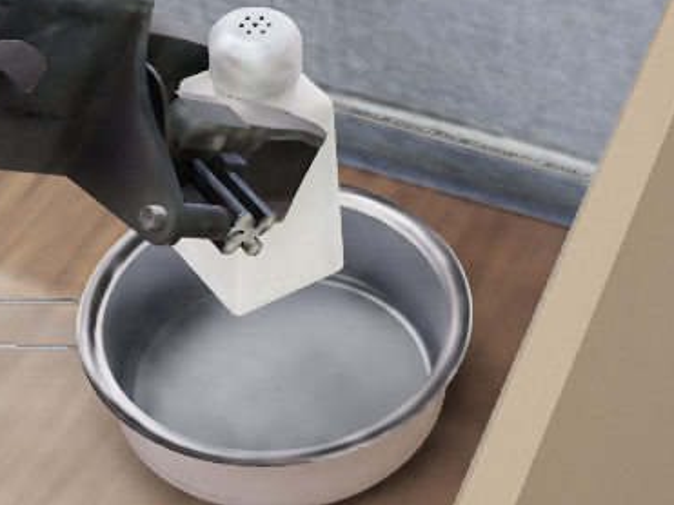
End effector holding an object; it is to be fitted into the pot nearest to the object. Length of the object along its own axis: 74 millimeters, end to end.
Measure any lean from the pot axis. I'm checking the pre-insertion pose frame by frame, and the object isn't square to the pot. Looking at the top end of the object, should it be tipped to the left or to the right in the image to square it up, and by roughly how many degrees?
To the left, about 4.0°
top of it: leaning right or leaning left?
right
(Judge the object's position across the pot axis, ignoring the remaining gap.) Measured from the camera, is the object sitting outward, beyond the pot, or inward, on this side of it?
Outward
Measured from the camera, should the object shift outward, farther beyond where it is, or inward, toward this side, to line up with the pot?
Inward
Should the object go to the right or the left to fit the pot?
It should go to the right.
